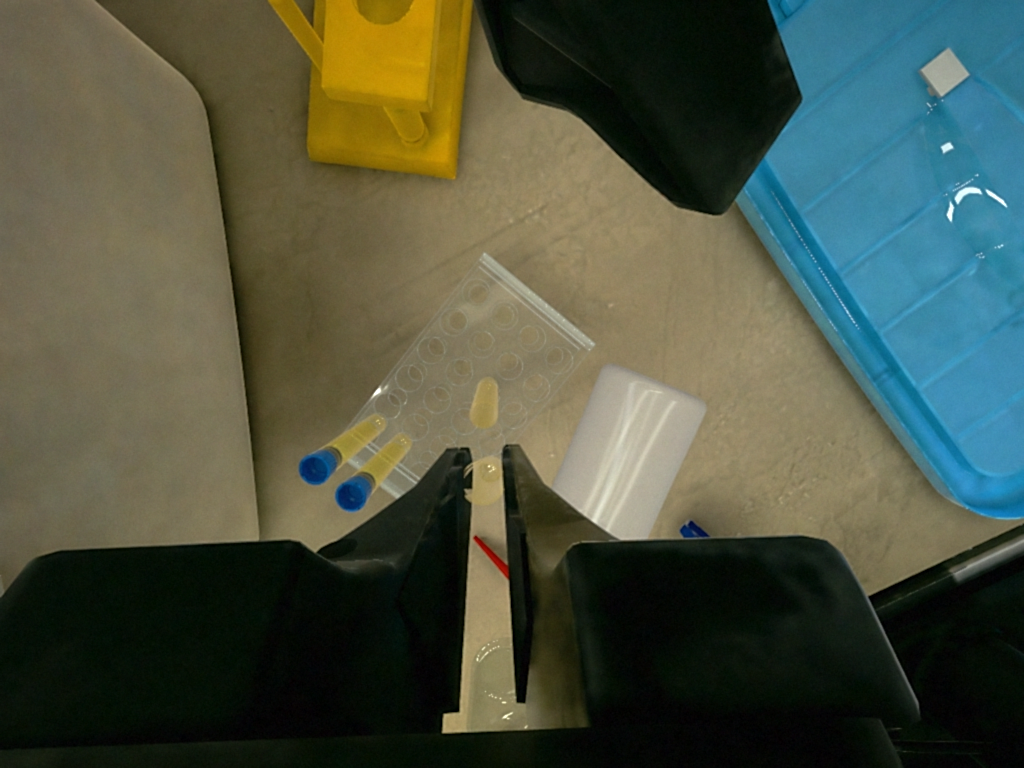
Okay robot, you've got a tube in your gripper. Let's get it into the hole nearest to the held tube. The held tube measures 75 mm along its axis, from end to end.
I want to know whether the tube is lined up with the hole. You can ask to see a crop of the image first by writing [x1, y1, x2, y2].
[390, 390, 580, 580]
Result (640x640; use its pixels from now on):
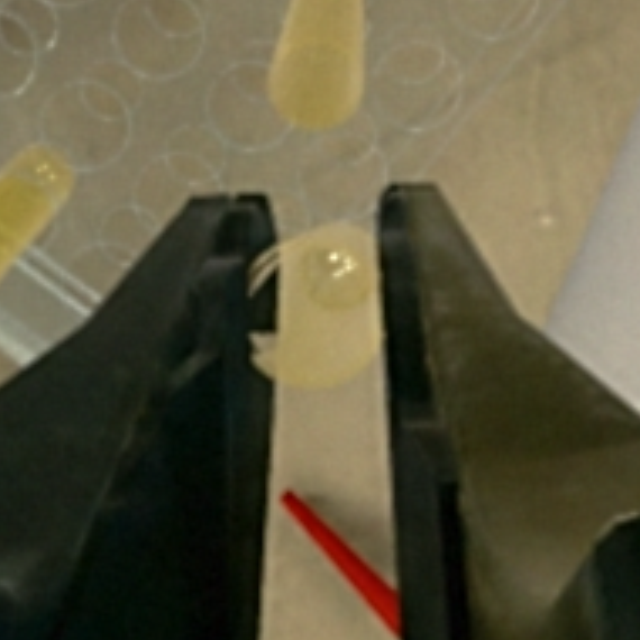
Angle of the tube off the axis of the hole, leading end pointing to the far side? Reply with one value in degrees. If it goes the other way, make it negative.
15.8
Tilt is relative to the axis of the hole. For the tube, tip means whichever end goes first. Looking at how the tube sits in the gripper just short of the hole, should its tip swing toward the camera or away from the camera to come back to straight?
Its tip should swing 15.8° toward the camera.
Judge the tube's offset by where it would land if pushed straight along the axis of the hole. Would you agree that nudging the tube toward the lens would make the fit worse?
Yes
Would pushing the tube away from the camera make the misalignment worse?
No
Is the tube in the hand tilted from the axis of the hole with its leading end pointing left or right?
Right
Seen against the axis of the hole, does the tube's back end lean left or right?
Left
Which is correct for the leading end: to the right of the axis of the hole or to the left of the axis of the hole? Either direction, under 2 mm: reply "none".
none
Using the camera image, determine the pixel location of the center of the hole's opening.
(342, 177)
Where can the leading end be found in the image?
(340, 267)
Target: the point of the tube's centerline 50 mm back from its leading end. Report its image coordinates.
(324, 292)
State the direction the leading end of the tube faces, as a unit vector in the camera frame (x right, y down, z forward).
[-0.01, 0.13, 0.99]
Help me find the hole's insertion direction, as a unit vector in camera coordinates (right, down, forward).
[-0.02, -0.15, 0.99]
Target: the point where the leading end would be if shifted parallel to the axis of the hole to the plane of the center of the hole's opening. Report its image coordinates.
(345, 162)
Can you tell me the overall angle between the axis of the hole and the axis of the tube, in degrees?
15.9°
